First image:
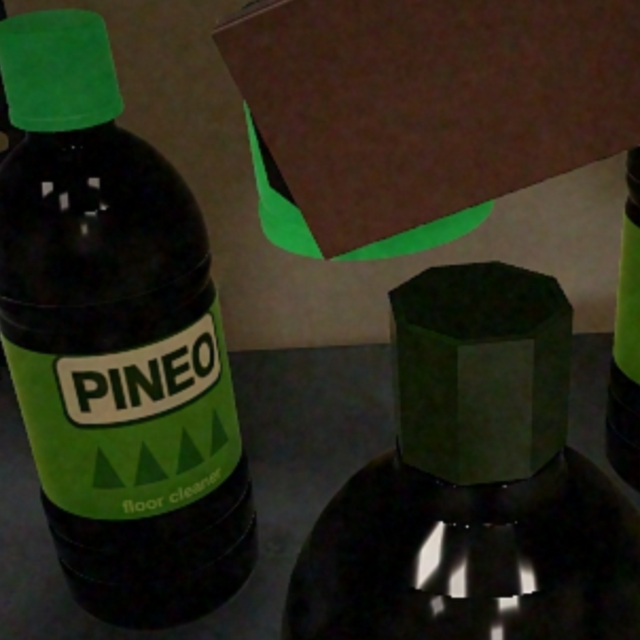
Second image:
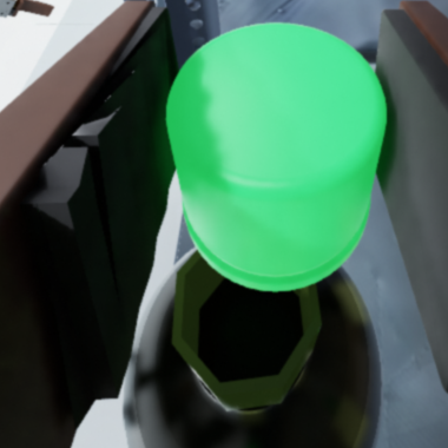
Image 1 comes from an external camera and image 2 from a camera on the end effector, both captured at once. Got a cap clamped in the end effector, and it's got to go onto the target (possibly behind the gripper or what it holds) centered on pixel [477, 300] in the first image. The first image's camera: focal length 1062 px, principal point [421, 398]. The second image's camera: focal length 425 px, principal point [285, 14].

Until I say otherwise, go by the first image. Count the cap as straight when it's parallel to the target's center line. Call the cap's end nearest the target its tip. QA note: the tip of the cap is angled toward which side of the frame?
Right
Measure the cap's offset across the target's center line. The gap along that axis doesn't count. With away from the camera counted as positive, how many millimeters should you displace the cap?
-4.4 mm
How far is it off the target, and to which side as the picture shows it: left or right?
12.6 mm to the left
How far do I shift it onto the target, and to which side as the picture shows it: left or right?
12.6 mm to the right
